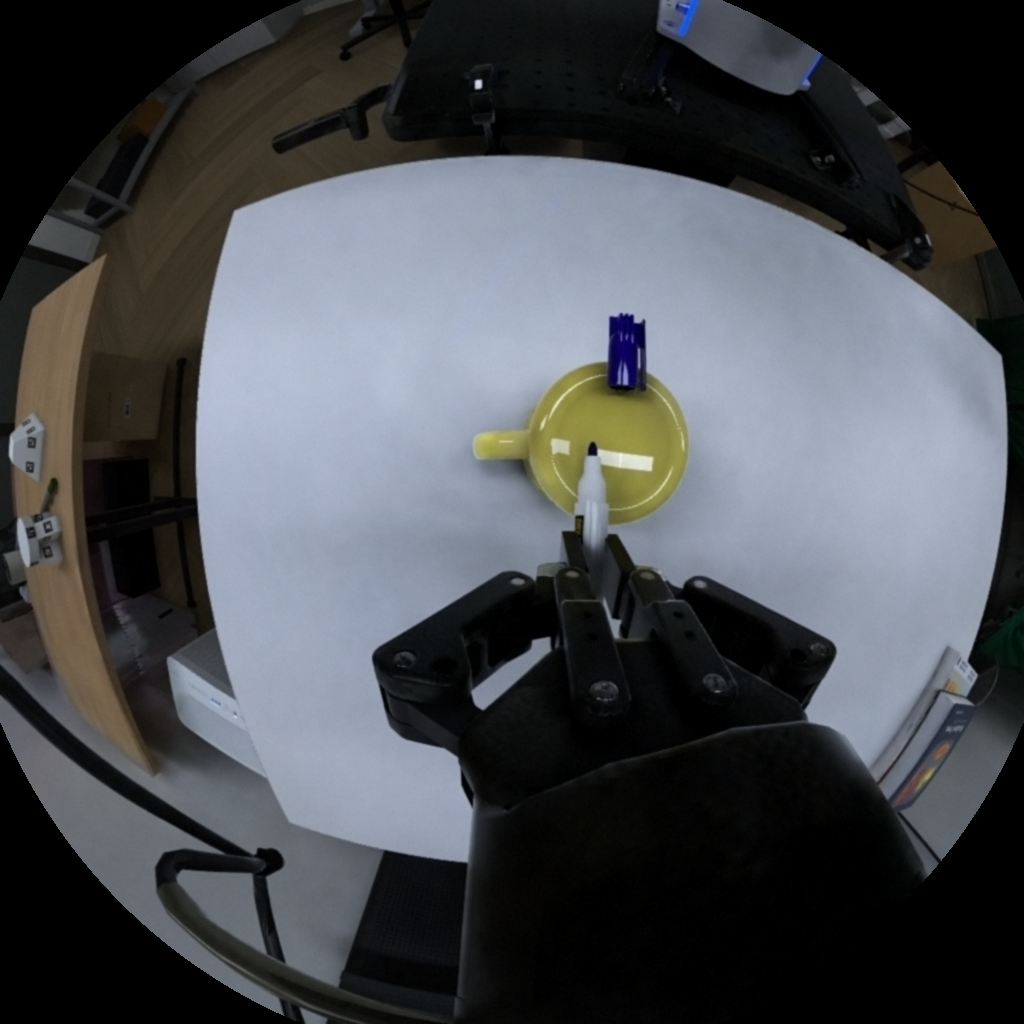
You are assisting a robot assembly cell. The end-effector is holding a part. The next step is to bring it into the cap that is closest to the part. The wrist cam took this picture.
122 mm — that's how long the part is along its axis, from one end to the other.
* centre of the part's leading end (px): (592, 441)
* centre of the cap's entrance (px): (622, 387)
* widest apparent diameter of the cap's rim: 26 px
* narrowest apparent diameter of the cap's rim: 5 px
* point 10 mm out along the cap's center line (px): (621, 407)
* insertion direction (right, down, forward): [0.06, -0.99, -0.16]
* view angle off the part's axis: 75°
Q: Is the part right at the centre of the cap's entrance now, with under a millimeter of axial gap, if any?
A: no
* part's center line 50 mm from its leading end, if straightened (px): (584, 548)
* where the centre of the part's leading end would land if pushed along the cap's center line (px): (595, 380)
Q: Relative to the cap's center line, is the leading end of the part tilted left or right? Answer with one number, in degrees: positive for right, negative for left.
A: -4
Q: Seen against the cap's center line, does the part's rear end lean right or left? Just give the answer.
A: right
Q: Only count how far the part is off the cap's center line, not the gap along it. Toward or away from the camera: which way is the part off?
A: Toward the camera
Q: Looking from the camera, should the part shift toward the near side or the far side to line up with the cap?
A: Far side
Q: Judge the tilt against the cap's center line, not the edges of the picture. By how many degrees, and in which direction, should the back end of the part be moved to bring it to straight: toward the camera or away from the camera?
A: 12°, away from the camera
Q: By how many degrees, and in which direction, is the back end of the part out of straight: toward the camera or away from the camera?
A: 12°, toward the camera
